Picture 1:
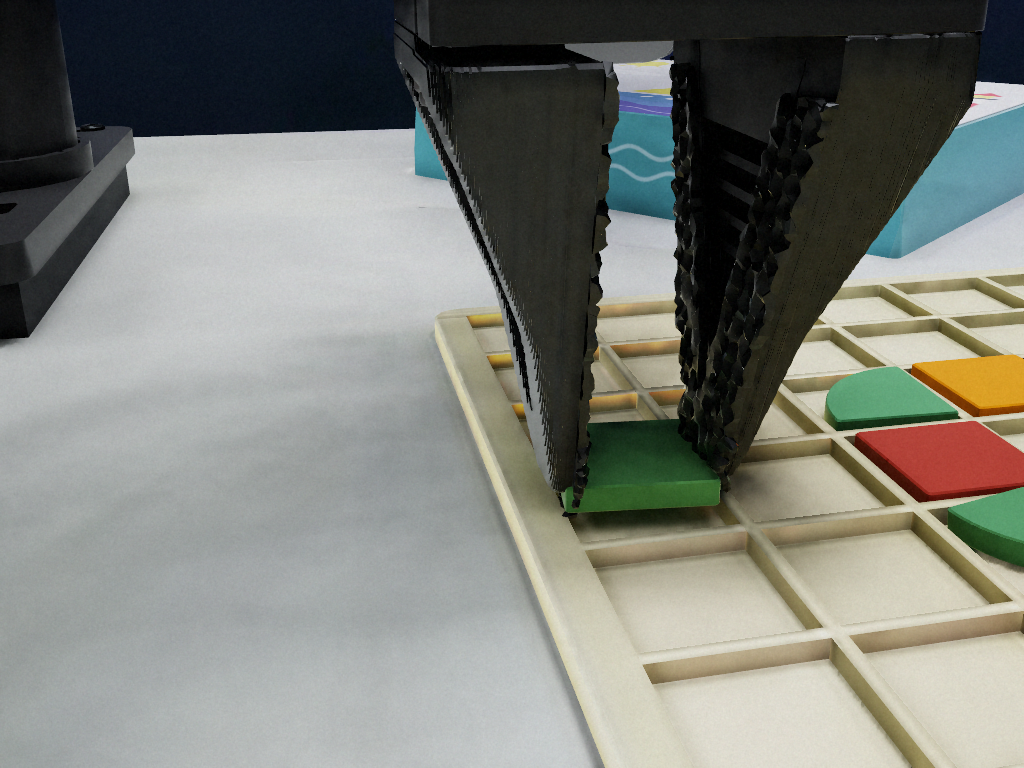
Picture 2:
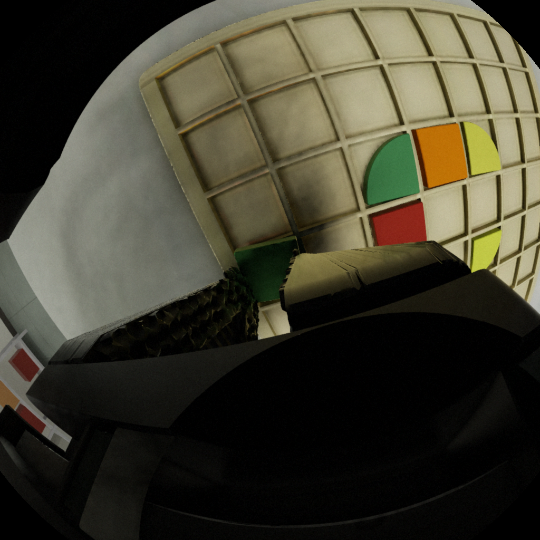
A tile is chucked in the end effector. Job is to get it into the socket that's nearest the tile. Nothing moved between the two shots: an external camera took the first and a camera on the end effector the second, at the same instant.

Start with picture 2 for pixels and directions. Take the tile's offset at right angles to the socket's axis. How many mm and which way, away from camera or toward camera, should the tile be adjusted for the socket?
4 mm away from the camera.

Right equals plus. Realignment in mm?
2 mm

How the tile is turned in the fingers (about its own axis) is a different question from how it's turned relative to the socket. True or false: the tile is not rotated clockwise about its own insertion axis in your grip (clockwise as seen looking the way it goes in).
False

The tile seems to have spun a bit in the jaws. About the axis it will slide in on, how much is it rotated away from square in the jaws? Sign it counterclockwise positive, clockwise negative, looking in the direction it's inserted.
-5.4°

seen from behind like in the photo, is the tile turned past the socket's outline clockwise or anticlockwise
clockwise

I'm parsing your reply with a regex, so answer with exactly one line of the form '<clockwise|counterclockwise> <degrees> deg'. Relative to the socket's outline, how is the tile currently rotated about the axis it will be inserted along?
clockwise 7.3 deg

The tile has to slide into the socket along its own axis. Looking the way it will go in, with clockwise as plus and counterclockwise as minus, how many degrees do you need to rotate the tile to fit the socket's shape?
-7.3°
